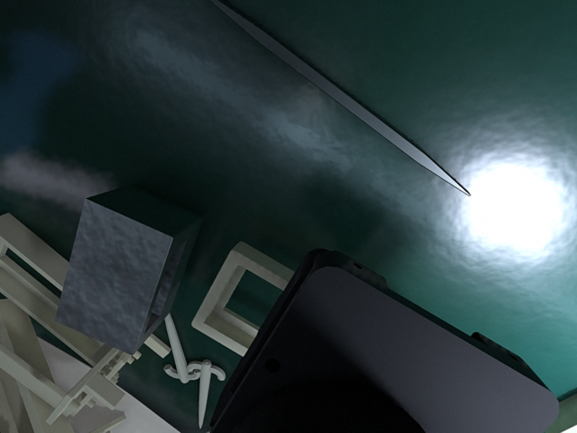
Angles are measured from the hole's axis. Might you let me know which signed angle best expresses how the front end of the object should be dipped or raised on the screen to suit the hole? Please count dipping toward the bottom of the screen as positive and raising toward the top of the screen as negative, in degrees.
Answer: +6°
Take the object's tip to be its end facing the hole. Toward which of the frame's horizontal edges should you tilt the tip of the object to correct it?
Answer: Toward the bottom edge
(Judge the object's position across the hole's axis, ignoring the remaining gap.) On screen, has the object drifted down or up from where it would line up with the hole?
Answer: Up
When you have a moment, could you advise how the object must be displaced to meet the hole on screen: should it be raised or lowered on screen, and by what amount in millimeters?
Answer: Lowered, 13.0 mm
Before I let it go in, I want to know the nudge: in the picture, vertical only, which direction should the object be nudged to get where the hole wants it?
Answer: Down
